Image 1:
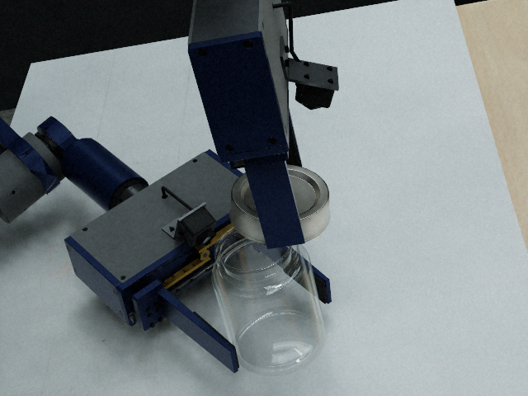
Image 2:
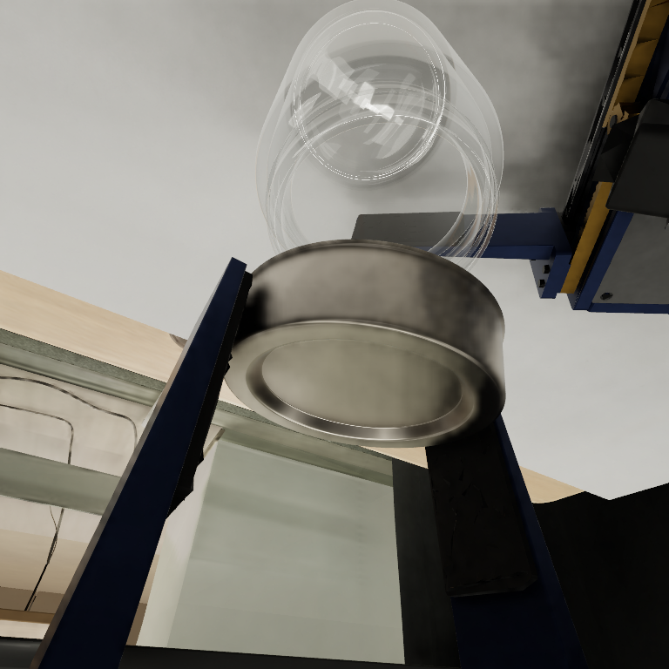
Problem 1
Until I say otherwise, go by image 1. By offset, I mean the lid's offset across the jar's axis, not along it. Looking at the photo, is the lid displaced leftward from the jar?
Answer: No

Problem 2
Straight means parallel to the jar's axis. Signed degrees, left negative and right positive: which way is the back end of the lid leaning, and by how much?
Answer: +11°

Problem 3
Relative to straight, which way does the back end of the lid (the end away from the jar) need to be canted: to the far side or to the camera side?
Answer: Far side

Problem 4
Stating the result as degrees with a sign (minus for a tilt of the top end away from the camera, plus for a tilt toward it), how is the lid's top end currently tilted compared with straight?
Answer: +2°

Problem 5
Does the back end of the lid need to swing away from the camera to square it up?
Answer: Yes

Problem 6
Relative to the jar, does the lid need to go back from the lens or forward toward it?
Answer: Forward toward the lens, 7.1 mm.
